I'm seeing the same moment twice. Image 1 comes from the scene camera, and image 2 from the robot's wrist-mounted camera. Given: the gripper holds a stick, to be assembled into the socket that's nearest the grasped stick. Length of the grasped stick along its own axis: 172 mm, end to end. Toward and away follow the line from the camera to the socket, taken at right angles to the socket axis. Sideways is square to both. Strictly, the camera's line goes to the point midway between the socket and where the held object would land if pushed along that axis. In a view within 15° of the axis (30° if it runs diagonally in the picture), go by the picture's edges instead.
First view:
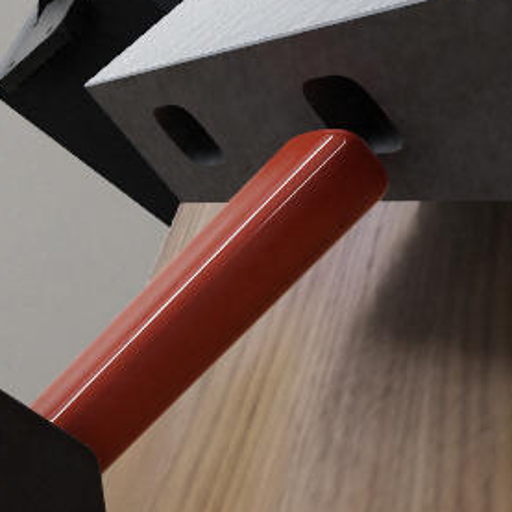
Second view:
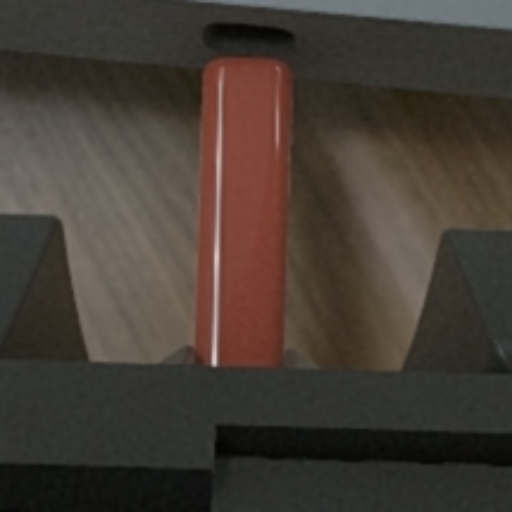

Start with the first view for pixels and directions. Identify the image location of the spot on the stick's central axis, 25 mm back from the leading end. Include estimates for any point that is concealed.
(237, 269)

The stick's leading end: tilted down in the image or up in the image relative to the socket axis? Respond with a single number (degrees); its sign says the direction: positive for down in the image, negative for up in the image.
-2

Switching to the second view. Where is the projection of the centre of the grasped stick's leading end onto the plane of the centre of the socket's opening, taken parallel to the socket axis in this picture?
(250, 49)

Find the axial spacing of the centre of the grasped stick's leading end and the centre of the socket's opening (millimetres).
3.8 mm

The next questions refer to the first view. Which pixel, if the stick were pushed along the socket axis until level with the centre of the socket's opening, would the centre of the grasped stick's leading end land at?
(367, 136)

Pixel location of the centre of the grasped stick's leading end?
(350, 152)

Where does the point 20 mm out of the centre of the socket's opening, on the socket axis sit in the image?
(256, 205)

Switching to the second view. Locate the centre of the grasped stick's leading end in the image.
(248, 63)

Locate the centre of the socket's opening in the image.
(249, 40)

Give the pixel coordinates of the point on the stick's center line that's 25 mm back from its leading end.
(245, 171)

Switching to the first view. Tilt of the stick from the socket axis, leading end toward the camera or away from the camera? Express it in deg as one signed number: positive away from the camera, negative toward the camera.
4

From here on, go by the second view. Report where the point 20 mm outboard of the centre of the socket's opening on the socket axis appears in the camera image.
(238, 123)

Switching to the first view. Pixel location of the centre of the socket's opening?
(350, 115)

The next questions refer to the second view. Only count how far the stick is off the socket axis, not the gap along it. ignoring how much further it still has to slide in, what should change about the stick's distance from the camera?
make it closer

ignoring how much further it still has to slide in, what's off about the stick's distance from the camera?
it's too far
